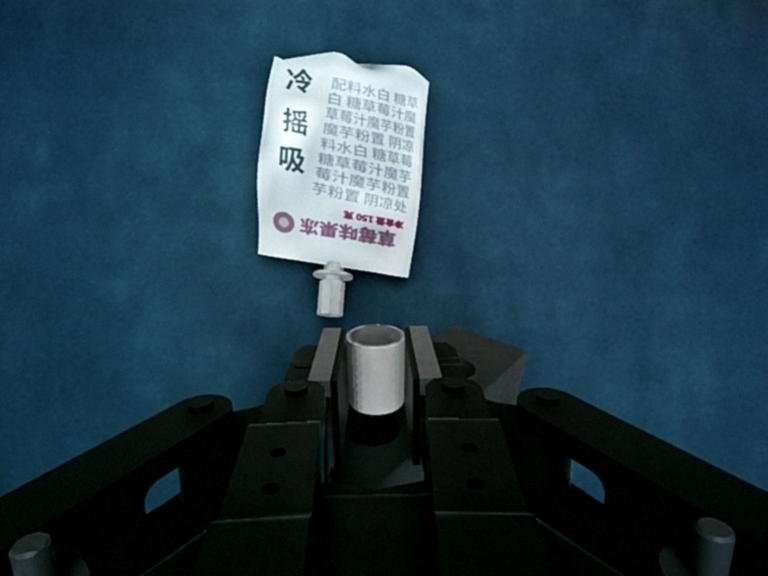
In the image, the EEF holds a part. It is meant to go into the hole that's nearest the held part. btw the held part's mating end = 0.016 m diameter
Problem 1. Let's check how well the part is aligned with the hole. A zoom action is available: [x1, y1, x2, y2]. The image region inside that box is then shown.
[240, 300, 450, 510]
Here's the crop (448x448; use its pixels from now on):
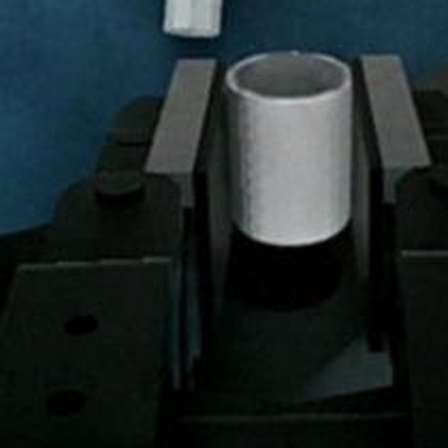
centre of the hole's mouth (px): (272, 267)
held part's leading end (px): (291, 215)
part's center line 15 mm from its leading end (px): (290, 113)
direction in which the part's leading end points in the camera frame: [0.01, 0.95, 0.32]
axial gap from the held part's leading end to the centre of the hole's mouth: 10.4 mm
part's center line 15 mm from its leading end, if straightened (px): (304, 115)
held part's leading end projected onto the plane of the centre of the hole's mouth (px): (282, 281)

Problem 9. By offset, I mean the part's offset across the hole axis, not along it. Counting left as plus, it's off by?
-1.7 mm

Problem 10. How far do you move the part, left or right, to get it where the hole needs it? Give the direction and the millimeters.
1.7 mm left

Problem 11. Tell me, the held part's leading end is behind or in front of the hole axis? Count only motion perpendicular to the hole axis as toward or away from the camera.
in front

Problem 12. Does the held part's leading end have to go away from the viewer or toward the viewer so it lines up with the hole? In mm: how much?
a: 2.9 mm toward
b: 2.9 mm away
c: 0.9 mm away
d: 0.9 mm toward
b

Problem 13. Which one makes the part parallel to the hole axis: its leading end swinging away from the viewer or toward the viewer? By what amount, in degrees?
1° away

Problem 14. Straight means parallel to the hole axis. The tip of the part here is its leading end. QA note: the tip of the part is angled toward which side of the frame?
Right

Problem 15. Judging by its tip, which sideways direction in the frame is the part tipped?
Right
